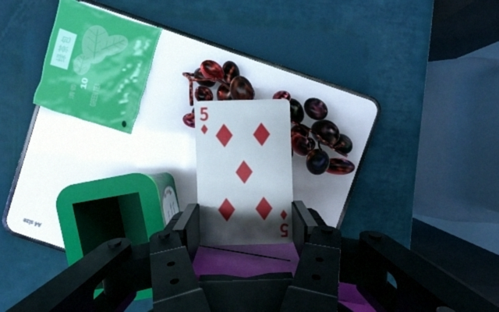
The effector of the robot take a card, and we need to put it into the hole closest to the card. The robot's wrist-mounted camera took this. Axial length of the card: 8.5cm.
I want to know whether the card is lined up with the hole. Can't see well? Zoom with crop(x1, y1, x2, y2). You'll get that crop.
crop(160, 72, 400, 312)
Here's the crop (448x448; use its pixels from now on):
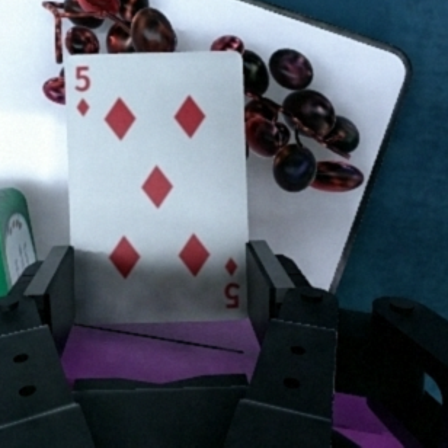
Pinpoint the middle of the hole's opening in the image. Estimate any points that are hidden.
(158, 338)
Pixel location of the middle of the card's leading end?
(162, 322)
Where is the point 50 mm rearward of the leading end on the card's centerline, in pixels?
(157, 163)
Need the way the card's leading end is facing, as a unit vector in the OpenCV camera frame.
[0.03, 1.00, 0.00]
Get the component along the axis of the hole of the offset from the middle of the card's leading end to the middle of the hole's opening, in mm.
8.2 mm
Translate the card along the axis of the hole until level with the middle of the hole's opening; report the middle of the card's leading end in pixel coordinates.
(157, 347)
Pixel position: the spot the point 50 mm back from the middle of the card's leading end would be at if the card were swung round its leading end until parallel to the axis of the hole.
(189, 166)
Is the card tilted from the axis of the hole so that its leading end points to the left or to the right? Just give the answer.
Right
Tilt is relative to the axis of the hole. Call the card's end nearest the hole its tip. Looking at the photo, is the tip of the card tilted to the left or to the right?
To the right.
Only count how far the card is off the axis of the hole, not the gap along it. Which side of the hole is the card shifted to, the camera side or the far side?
The camera side, 6.8 mm.
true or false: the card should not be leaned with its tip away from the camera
false
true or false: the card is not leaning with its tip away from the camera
true
